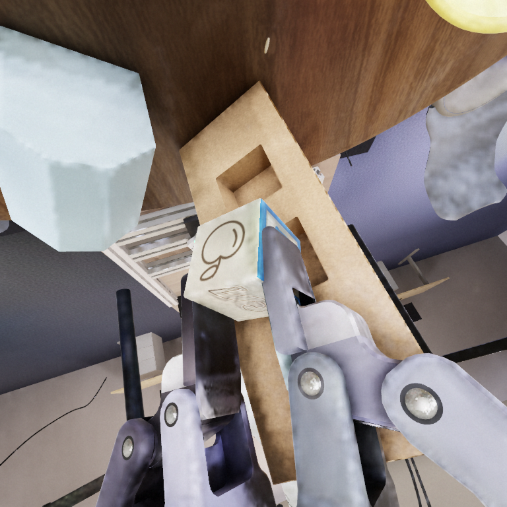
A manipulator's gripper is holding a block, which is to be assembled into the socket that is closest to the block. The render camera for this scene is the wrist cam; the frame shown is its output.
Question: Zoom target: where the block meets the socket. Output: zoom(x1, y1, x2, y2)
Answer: zoom(120, 140, 360, 380)
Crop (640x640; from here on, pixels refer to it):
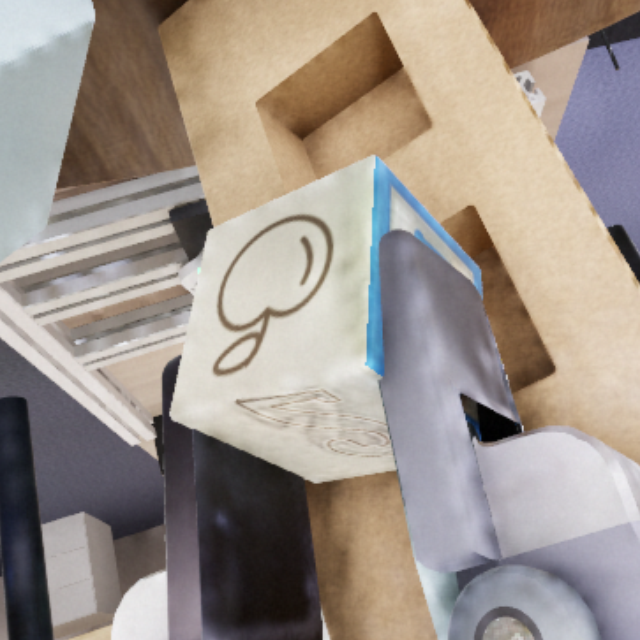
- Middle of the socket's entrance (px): [426, 328]
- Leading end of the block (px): [398, 376]
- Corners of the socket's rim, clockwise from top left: [321, 294], [473, 202], [558, 371], [379, 458]
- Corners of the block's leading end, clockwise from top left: [328, 318], [482, 268], [494, 455], [314, 485]
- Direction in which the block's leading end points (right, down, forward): [0.57, 0.46, 0.68]
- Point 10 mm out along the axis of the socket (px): [399, 314]
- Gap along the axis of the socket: 5.8 mm
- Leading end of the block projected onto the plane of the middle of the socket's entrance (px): [414, 382]
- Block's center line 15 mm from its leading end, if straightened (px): [349, 359]
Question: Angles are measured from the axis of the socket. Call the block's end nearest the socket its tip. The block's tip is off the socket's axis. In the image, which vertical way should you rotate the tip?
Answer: Up
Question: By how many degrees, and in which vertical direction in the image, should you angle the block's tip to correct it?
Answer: 9.6° up
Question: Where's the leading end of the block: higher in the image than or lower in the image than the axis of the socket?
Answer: Lower
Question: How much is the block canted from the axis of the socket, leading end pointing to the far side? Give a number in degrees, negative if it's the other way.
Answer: -12.4
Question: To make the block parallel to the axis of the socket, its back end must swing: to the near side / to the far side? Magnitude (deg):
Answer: 12.4° to the near side
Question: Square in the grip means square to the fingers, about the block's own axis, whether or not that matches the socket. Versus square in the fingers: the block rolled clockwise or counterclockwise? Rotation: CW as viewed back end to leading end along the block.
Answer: Clockwise
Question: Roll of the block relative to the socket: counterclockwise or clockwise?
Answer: Clockwise
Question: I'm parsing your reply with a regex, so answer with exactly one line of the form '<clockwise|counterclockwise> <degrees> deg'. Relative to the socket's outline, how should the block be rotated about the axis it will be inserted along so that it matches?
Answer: counterclockwise 15.3 deg
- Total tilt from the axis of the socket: 15.7°
